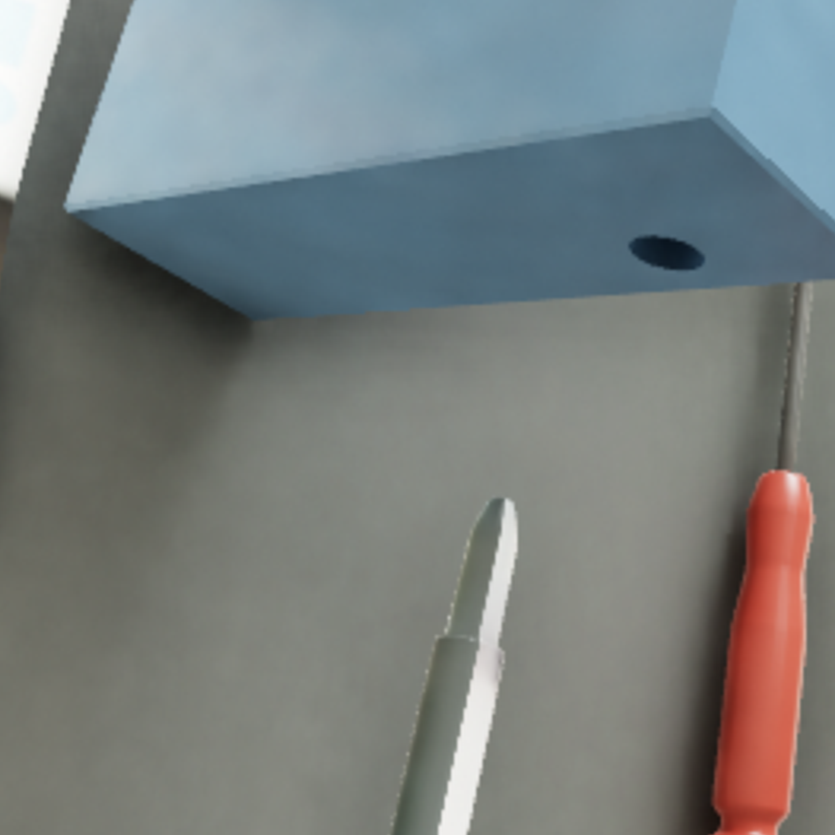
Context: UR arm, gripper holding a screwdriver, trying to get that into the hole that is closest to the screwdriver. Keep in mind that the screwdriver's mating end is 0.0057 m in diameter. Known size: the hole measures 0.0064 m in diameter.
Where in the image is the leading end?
(502, 499)
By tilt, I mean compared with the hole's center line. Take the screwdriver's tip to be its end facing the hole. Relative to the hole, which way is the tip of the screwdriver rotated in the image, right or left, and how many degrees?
Left, 2 degrees
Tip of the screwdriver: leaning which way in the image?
Left
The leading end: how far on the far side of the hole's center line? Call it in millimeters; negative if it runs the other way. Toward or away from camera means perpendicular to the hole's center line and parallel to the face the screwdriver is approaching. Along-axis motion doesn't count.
2
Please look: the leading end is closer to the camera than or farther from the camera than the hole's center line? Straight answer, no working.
farther
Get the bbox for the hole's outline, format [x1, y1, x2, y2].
[629, 235, 704, 270]
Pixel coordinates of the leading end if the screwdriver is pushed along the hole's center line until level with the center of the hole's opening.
(568, 238)
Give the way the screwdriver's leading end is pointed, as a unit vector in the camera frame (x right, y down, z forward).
[0.21, -0.91, 0.36]
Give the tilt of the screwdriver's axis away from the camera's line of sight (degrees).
70 degrees
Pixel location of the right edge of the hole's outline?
(705, 262)
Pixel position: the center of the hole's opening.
(666, 253)
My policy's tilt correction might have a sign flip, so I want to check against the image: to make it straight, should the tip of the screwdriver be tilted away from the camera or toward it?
The tip should be tilted toward the camera.
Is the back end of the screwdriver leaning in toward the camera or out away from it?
toward
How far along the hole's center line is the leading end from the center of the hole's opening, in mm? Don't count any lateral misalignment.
24 mm
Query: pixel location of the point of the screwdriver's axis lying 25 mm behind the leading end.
(434, 801)
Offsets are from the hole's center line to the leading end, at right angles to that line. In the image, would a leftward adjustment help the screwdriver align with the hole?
No
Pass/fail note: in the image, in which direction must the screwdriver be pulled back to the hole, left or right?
Right
